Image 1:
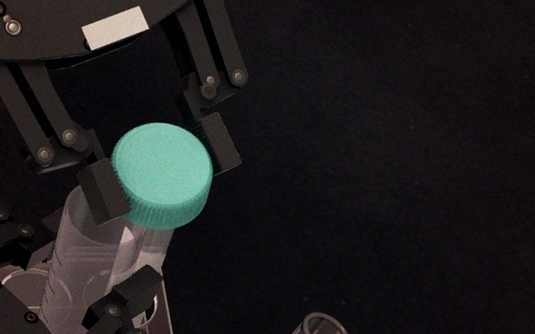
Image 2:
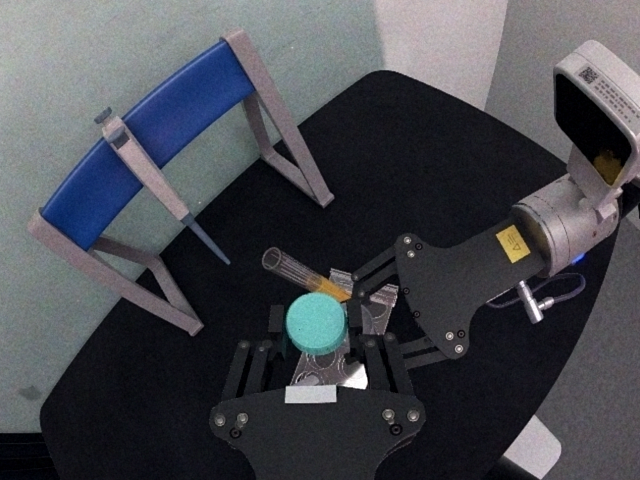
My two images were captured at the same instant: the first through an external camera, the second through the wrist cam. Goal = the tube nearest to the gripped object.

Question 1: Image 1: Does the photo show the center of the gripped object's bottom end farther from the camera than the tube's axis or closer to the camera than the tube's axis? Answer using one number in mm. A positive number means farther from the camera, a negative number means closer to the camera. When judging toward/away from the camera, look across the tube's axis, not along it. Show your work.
Bottom at (156, 185), tube at (107, 212)
Gap along the axis ≈ 6.0 mm
Pushed straight on, it lands at (153, 196)
Its miss has a component of 28.3 px farther from the camera
Scale that way ≈ 2.32 px/mm
Offset = 28.3 / 2.32 = 12.2 mm
Answer: 12.2

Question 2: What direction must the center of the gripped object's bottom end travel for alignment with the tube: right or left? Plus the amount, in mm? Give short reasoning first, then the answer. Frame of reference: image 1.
Bottom at (156, 185), tube at (107, 212)
Gap along the axis ≈ 6.0 mm
Pushed straight on, it lands at (153, 196)
Its miss has a component of 39.8 px right
Scale that way ≈ 3.04 px/mm
Offset = 39.8 / 3.04 = 13.1 mm
Answer: left, 13.1 mm

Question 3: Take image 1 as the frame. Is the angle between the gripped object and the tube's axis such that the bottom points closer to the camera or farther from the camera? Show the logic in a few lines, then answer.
If it were straight, the gripped object would be seen about 41° from end-on
It's seen about 32° from end-on
Its upper end leans 41 - 32 = 9° closer to the camera, so its bottom points farther from the camera
Answer: farther

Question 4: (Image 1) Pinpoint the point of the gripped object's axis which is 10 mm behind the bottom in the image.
(161, 169)

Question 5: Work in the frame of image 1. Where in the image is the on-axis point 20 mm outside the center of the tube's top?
(117, 173)

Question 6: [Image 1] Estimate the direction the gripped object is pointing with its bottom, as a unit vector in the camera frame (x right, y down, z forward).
[-0.20, 0.52, 0.83]

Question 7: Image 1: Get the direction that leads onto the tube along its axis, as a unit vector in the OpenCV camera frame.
[-0.24, 0.64, 0.73]

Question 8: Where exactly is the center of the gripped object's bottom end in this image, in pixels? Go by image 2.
(317, 326)

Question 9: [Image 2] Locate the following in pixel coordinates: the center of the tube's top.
(349, 325)

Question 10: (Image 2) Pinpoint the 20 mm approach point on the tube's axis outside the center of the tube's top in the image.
(346, 319)

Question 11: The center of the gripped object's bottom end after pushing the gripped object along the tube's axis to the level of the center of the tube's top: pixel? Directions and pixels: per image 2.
(319, 327)

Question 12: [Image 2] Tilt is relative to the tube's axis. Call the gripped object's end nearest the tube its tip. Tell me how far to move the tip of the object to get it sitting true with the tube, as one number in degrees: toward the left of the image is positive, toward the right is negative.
-6°

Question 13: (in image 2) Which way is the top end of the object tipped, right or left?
It's tipped right.

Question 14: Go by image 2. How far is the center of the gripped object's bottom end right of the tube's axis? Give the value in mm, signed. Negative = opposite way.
-17.9

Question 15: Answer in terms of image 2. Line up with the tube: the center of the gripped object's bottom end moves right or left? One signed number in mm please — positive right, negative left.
17.9
